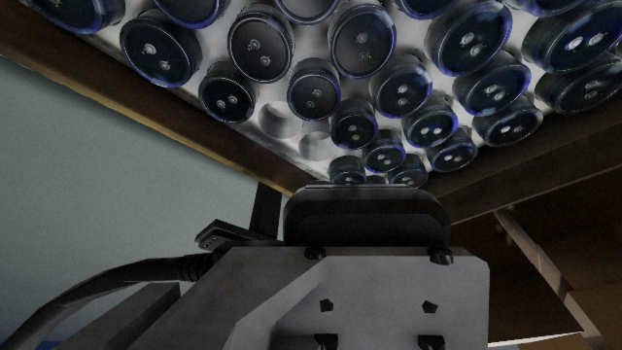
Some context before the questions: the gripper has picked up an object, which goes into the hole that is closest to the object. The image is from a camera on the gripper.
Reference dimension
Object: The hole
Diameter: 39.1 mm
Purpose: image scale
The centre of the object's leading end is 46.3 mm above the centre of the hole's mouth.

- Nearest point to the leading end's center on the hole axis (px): (319, 185)

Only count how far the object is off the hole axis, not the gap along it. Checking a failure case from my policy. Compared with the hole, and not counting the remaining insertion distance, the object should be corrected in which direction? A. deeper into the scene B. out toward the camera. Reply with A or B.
B

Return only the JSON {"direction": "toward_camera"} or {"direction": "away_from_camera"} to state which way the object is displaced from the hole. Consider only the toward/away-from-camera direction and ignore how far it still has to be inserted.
{"direction": "away_from_camera"}

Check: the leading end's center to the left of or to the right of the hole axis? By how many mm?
0.1 mm right

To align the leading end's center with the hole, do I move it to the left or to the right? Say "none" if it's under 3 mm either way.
none
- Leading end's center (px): (319, 191)
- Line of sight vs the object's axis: 58°
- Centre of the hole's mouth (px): (318, 147)
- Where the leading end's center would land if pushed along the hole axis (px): (318, 155)
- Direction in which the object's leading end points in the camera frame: [0.01, -0.80, 0.60]

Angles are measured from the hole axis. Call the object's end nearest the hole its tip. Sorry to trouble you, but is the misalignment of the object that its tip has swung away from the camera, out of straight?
No

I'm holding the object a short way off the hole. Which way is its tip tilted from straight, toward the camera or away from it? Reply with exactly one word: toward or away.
toward
